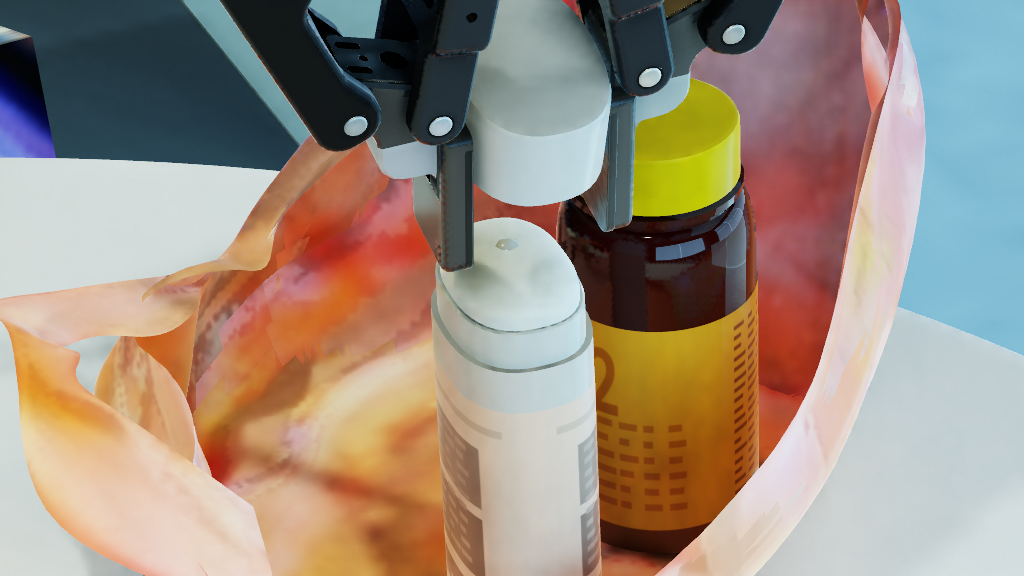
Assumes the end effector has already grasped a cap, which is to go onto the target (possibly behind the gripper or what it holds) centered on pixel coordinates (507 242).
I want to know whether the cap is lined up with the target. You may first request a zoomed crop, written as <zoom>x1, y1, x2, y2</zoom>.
<zoom>350, 0, 760, 410</zoom>
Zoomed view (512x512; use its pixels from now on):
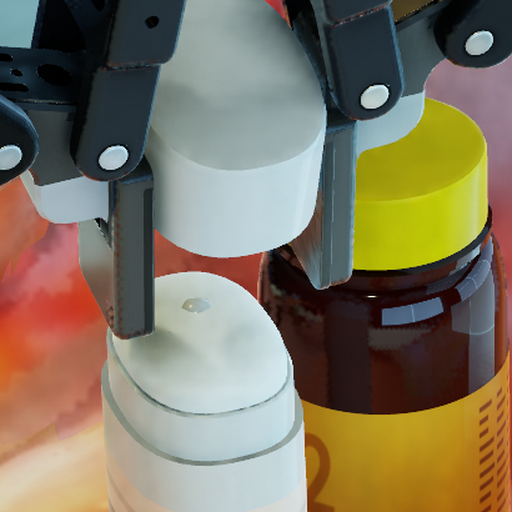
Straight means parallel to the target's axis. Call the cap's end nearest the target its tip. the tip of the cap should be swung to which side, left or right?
right
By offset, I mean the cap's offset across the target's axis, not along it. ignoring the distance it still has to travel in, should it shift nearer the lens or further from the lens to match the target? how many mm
further from the lens, 3.1 mm
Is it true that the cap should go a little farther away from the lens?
Yes
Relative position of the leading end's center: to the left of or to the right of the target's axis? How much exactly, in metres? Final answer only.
0.0033 m right
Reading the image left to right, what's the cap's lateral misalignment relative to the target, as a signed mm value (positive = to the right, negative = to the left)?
+3.3 mm
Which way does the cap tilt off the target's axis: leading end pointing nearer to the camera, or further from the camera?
Further
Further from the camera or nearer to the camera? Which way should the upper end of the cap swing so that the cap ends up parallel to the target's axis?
Further
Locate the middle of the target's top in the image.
(197, 302)
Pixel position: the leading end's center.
(210, 159)
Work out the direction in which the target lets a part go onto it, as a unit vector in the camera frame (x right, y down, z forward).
[0.04, 0.84, 0.54]
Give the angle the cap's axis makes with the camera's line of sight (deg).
43
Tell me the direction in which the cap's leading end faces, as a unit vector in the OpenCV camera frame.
[-0.07, 0.65, 0.76]
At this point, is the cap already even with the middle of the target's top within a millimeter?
No
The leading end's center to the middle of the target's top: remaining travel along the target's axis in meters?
0.0299 m
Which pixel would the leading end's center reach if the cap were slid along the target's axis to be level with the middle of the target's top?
(217, 310)
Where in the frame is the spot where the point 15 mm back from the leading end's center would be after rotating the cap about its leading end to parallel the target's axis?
(207, 80)
